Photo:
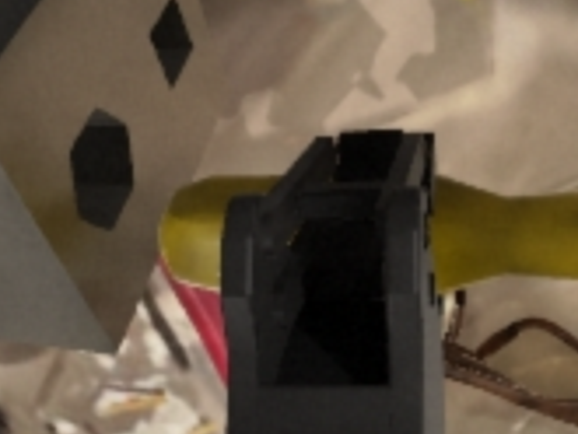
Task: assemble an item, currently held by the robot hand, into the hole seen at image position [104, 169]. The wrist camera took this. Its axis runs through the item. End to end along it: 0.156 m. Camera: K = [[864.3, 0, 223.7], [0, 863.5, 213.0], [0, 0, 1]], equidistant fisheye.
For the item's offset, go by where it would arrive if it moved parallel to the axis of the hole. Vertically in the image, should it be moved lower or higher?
Higher
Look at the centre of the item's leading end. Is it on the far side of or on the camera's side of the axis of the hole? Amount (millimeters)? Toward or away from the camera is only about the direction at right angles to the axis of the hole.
Far side, 12 mm
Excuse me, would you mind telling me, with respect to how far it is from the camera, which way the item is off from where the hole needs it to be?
Too far from the camera
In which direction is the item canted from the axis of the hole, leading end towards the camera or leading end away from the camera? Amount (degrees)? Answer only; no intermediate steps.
Towards, 3°
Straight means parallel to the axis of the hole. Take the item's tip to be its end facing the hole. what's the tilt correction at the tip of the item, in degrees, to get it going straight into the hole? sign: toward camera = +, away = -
-3°
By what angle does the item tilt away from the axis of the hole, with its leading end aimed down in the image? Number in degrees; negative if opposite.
2
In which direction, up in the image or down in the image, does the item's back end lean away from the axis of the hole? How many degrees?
Up, 2°
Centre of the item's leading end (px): (169, 235)
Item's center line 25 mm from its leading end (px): (275, 236)
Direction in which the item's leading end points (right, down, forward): [-0.94, 0.00, 0.35]
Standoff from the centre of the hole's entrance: 10 mm
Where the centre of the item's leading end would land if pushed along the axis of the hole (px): (129, 232)
